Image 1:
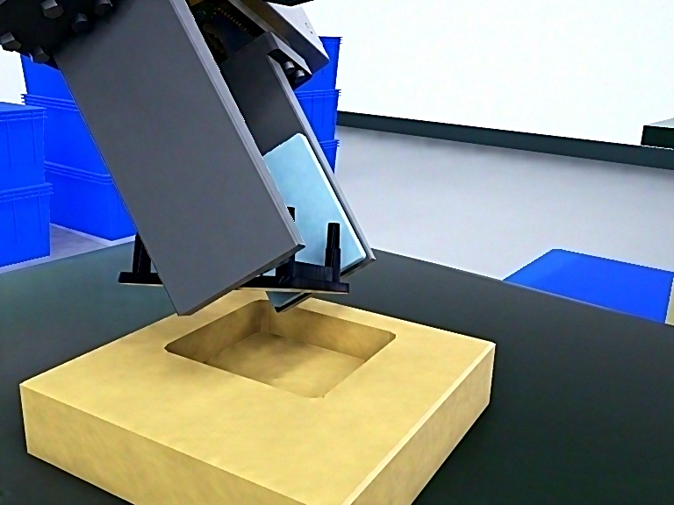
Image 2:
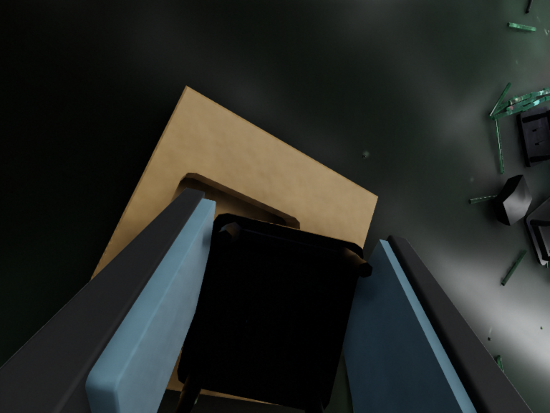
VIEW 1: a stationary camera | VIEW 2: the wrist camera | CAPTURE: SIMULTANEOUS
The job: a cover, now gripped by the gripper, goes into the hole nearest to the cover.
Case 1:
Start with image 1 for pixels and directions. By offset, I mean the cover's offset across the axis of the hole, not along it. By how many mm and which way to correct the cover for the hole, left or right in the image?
11 mm right
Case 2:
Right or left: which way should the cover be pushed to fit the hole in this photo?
It should be pushed to the right.
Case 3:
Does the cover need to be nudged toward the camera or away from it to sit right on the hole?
Away from it
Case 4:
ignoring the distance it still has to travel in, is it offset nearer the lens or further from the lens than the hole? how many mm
nearer the lens, 7 mm
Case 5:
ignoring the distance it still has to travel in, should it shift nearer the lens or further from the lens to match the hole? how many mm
further from the lens, 7 mm
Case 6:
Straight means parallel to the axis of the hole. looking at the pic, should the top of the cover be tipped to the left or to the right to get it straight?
left
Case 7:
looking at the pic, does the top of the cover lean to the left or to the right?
right
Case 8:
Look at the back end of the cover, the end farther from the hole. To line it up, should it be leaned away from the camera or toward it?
Toward it
